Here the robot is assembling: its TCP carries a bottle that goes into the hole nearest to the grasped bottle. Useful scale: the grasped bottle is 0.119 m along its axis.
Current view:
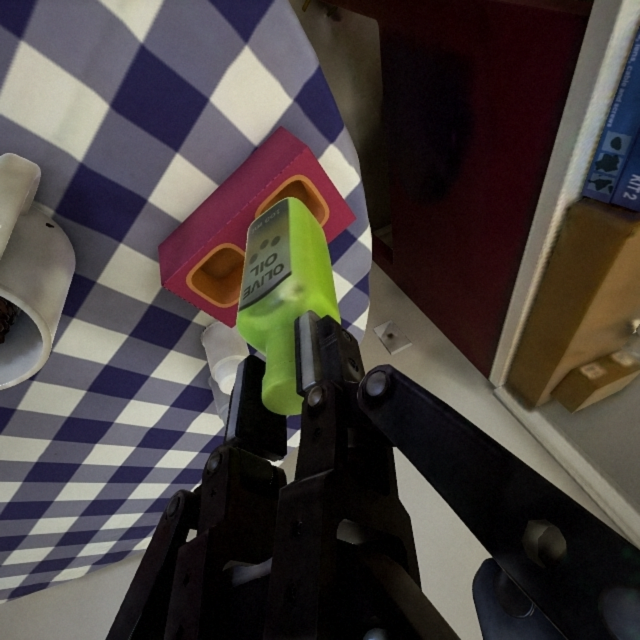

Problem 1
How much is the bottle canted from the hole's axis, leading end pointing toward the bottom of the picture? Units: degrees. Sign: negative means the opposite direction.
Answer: -1
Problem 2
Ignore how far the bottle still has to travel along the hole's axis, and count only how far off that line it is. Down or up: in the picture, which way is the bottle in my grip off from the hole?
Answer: up
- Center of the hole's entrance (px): [293, 215]
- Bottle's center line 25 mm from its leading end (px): [289, 255]
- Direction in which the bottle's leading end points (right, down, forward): [-0.12, -0.68, 0.72]
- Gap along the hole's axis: 32.0 mm
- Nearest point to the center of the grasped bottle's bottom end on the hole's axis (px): [309, 236]
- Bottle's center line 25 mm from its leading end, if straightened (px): [300, 253]
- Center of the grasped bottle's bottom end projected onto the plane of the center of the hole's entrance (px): [272, 212]
